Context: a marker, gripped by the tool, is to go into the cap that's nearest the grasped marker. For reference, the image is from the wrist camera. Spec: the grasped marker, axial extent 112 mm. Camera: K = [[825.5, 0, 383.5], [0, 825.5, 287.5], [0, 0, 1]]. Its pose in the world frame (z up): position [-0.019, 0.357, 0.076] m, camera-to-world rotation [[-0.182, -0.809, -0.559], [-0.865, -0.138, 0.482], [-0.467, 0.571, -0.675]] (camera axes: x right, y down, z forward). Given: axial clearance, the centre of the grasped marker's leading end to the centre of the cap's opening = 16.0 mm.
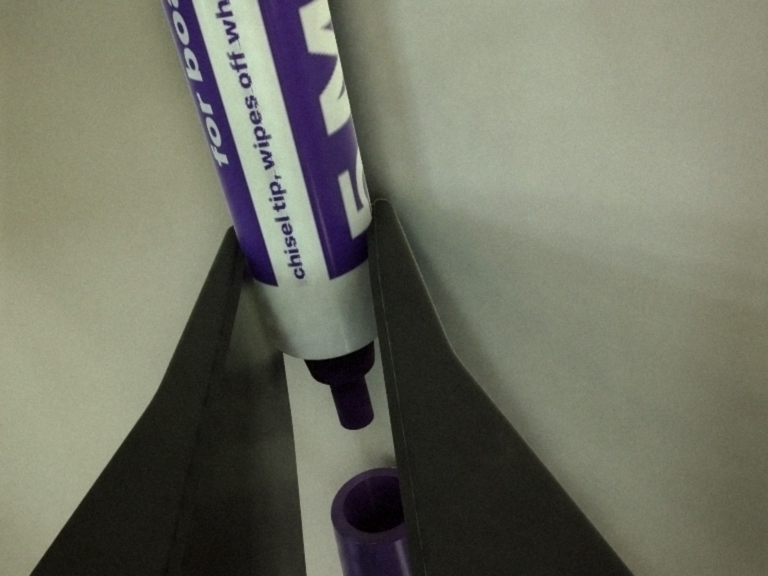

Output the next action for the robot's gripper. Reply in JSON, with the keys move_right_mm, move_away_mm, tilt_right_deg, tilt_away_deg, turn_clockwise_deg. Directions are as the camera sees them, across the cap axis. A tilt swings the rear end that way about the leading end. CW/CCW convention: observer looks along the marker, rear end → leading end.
{"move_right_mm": -0.2, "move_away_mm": 0.0, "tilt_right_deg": 0, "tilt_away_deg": -1, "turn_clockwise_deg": 0}

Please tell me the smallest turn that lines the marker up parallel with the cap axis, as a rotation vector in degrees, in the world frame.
[0, -1, 0]

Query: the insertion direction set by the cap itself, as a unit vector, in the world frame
[-1.00, 0.00, 0.01]
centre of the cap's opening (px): [378, 503]
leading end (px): [359, 427]
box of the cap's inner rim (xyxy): [343, 475, 414, 532]
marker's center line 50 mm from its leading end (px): [271, 97]
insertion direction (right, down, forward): [0.18, 0.81, 0.55]
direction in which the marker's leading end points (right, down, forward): [0.18, 0.82, 0.54]
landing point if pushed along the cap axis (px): [379, 502]
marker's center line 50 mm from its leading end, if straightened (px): [271, 99]
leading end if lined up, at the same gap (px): [358, 428]
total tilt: 1°
